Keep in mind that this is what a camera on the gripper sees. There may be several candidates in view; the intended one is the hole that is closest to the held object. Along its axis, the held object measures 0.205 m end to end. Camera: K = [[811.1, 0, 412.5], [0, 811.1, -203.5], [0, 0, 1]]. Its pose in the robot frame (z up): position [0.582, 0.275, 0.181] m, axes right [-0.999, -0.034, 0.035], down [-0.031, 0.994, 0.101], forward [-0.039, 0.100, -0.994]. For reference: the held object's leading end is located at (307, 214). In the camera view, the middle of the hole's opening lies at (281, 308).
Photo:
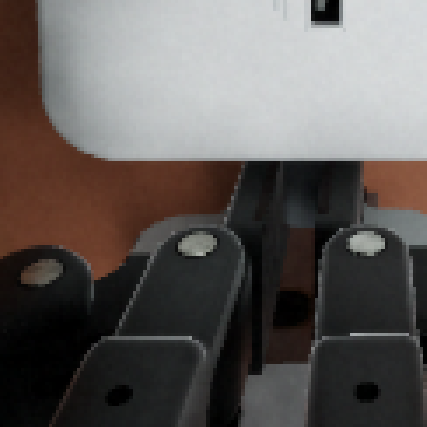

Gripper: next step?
Shift the held object 4.4 mm left and 4.6 mm away from the camera. Then push it straight in.
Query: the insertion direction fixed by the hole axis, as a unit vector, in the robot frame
[0.00, 1.00, 0.00]
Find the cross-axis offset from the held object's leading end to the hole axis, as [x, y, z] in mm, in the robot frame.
[4.8, 0.0, -4.1]
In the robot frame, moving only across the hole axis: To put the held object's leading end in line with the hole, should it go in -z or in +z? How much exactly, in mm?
-z, 4.1 mm
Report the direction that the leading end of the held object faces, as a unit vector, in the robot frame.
[-0.02, 1.00, -0.01]
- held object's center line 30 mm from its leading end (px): (308, 55)
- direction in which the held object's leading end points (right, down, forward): [-0.02, 0.99, 0.11]
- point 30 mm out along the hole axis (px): (284, 156)
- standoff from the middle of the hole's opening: 21.3 mm
